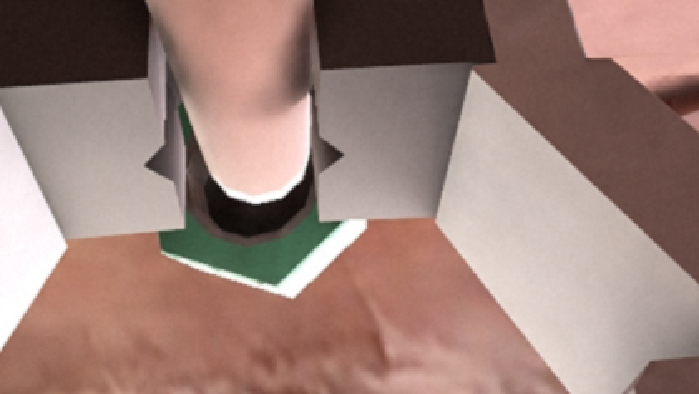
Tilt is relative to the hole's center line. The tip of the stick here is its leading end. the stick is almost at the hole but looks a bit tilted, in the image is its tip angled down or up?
its tip is angled up.

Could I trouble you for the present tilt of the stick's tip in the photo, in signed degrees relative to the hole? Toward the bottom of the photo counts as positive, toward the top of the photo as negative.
-5.0°

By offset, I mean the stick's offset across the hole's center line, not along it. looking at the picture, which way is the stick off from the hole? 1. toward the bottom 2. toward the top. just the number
1

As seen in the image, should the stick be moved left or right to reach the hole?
Left

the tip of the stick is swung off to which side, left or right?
left

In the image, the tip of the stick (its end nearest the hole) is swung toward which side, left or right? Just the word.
left
